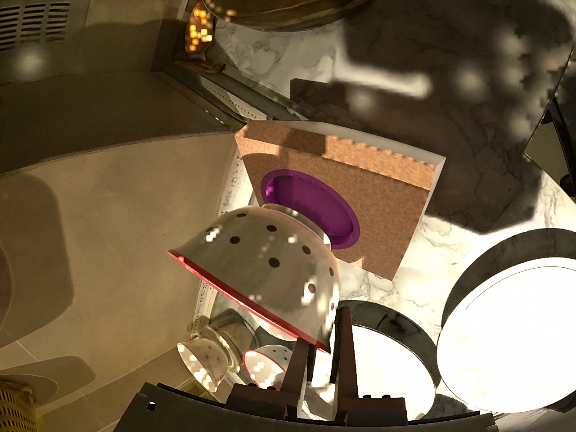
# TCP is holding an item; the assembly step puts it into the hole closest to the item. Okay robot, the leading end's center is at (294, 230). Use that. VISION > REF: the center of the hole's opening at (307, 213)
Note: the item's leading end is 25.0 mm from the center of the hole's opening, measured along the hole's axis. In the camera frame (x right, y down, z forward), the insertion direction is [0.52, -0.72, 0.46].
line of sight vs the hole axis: 60 deg
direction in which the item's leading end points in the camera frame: [0.50, -0.77, 0.39]
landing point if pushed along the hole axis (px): (312, 204)
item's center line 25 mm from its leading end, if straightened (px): (274, 259)
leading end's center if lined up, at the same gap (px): (290, 238)
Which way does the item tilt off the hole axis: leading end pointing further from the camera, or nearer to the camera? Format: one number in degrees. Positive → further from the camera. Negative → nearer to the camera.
-5
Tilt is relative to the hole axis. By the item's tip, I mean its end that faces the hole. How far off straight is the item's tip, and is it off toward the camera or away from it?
5°, toward the camera
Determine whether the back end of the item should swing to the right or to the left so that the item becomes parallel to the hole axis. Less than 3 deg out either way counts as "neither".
neither
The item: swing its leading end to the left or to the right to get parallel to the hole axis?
right
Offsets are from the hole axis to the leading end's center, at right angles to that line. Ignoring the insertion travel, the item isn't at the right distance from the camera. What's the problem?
It's too close to the camera.
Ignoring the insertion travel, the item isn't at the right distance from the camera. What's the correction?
Move it farther from the camera.
